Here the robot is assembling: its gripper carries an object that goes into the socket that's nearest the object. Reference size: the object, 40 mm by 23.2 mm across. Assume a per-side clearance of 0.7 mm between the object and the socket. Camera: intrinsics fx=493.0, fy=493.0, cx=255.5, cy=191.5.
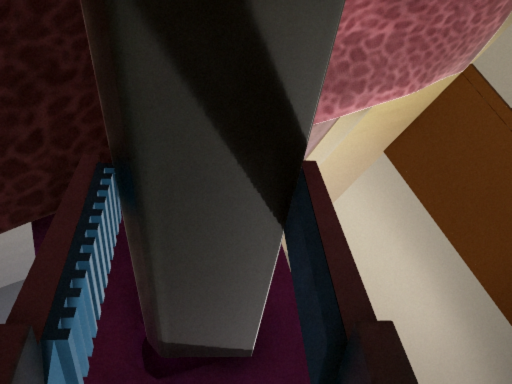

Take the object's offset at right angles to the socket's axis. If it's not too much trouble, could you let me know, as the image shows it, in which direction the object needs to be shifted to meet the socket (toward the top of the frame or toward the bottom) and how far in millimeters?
Toward the bottom of the frame, 2.5 mm

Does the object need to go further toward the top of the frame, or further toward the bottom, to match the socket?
Further toward the bottom

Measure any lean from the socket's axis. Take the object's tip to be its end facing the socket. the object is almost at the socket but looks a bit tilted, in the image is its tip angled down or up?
its tip is angled down.

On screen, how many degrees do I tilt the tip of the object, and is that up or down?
13°, up

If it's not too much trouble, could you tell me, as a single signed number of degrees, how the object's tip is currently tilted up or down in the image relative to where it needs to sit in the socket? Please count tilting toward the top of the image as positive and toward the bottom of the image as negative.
-13°

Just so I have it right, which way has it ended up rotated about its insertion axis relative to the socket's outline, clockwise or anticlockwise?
Clockwise

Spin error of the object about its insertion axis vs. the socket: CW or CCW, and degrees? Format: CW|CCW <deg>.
CW 15

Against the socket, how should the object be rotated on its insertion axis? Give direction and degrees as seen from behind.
Anticlockwise 15°

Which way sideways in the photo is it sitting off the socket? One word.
right

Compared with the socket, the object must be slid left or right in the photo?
Left
